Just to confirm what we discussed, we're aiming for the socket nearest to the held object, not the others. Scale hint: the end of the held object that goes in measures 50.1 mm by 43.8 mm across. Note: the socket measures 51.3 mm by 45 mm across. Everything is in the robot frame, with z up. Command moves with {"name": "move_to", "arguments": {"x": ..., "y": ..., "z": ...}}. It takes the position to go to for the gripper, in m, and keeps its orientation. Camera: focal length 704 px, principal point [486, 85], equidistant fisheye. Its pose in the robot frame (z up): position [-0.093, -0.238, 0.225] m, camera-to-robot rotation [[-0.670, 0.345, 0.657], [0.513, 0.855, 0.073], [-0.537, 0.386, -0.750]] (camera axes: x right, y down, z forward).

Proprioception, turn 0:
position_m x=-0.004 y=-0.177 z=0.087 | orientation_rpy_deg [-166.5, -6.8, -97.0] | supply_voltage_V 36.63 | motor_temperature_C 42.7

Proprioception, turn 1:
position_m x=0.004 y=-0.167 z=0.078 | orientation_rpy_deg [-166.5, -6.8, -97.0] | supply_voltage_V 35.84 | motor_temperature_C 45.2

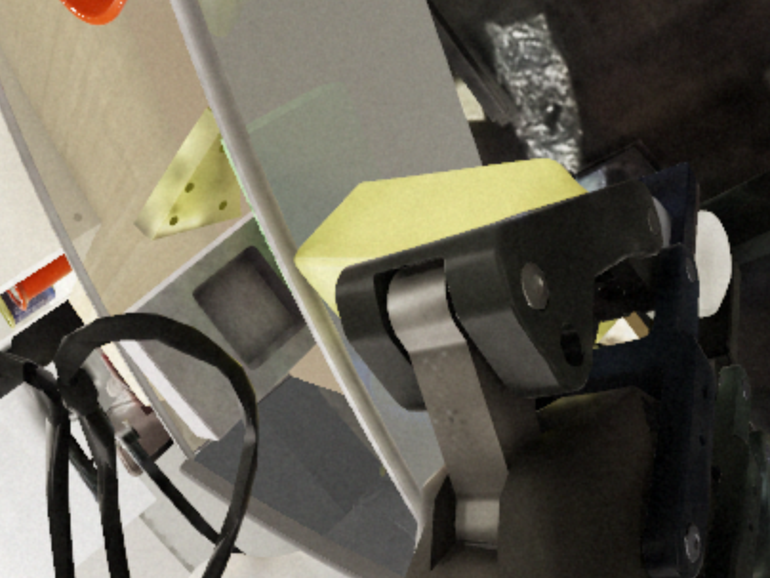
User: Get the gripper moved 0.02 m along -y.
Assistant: {"name": "move_to", "arguments": {"x": 0.004, "y": -0.187, "z": 0.078}}
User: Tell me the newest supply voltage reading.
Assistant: 35.84 V
